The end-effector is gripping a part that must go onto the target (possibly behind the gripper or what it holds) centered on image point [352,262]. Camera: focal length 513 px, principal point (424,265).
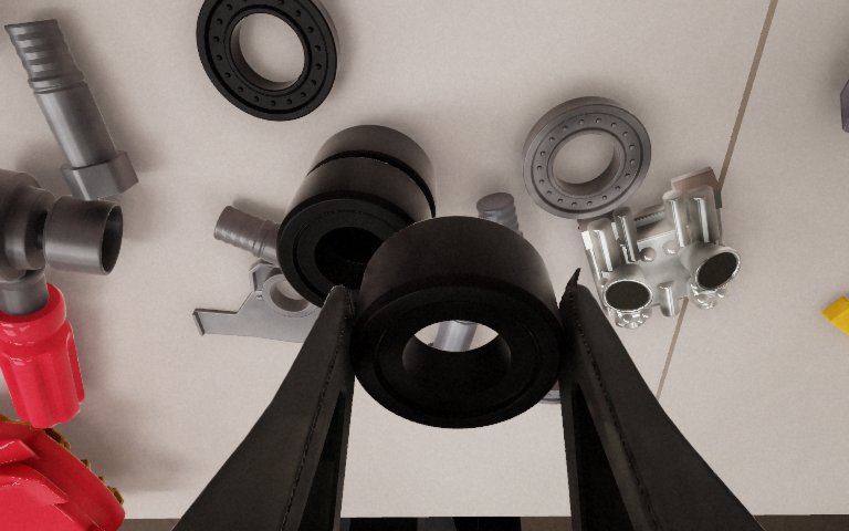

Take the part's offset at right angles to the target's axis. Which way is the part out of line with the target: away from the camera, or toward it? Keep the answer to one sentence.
It is out of line toward the camera.
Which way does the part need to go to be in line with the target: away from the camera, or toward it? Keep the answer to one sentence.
It needs to go away from the camera.
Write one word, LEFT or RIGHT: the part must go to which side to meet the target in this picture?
LEFT
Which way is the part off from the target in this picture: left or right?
right
